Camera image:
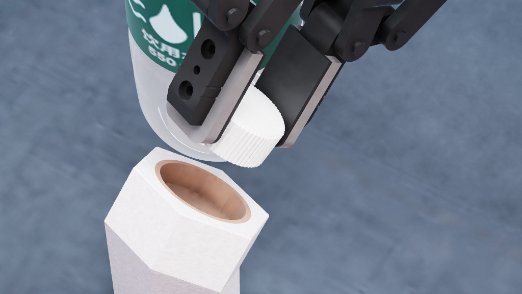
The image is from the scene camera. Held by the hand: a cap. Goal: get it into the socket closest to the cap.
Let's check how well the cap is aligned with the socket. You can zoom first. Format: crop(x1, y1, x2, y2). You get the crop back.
crop(70, 40, 300, 270)
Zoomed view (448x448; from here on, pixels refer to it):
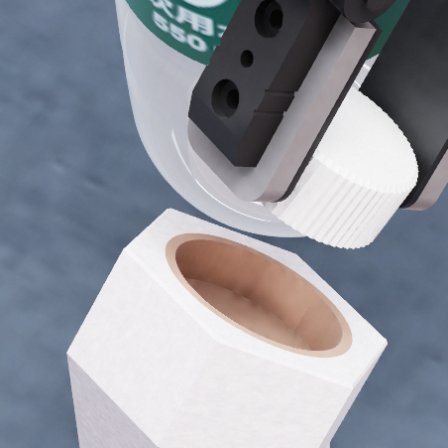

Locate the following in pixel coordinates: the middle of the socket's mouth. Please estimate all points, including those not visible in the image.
(259, 294)

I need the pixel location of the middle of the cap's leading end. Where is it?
(302, 184)

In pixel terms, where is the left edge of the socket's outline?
(177, 247)

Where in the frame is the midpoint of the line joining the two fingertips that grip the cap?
(322, 145)

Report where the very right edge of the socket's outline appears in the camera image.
(341, 340)

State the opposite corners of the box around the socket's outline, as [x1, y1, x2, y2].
[175, 239, 342, 350]

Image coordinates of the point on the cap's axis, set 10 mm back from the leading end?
(334, 143)

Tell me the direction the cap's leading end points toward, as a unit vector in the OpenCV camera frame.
[-0.55, 0.70, 0.44]

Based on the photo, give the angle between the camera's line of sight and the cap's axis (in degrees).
63°

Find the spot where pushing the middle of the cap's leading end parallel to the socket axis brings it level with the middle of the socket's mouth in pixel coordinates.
(240, 295)

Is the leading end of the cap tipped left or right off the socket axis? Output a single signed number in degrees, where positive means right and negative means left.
-7

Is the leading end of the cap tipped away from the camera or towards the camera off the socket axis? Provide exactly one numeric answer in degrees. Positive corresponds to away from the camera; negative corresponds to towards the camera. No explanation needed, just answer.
+7

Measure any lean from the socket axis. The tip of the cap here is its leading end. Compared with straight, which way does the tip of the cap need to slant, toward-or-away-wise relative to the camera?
Toward the camera

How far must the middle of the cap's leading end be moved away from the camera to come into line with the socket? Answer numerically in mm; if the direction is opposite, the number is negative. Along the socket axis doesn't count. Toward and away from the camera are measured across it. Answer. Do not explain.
+5

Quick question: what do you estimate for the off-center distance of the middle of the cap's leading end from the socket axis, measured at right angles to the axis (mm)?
5 mm
